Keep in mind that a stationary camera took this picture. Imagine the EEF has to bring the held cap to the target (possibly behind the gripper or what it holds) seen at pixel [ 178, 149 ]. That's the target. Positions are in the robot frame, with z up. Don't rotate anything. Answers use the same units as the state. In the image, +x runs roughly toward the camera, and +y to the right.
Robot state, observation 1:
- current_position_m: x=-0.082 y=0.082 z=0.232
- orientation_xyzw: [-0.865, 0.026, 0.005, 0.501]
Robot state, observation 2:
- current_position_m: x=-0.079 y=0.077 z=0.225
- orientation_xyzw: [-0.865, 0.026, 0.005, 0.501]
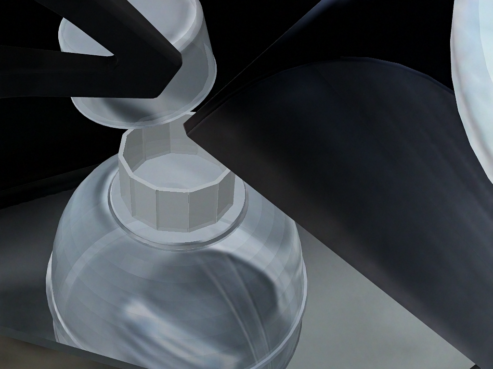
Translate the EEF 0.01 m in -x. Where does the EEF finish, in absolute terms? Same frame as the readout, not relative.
x=-0.089 y=0.077 z=0.225
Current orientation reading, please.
[-0.865, 0.026, 0.005, 0.501]
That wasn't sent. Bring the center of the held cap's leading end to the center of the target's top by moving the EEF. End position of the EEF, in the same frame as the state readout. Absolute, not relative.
x=-0.073 y=0.087 z=0.201
